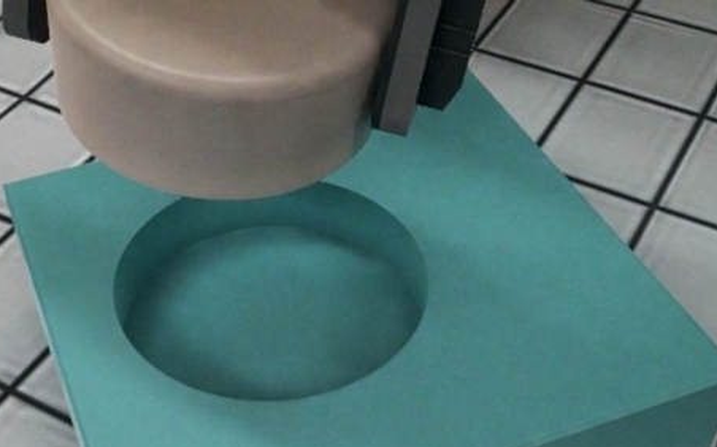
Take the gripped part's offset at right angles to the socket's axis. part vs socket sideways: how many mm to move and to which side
7.8 mm, right

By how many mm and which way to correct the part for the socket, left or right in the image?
7.8 mm right

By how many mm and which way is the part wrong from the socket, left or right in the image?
7.8 mm left

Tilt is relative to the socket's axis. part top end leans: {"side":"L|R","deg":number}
{"side":"R","deg":6}

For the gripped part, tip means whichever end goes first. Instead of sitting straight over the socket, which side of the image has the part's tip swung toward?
Left

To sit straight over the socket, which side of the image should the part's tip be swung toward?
Right

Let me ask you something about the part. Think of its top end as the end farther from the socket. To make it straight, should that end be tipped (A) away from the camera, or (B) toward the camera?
A

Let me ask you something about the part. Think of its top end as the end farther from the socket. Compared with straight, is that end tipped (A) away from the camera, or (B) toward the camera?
B

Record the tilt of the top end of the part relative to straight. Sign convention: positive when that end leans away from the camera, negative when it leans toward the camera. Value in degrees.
-6°

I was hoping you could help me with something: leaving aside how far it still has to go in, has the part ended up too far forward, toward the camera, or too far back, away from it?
back

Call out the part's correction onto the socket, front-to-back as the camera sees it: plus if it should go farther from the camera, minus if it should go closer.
-15.5 mm

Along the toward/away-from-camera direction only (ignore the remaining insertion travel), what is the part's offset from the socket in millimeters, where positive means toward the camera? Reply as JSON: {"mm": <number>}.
{"mm": -15.5}
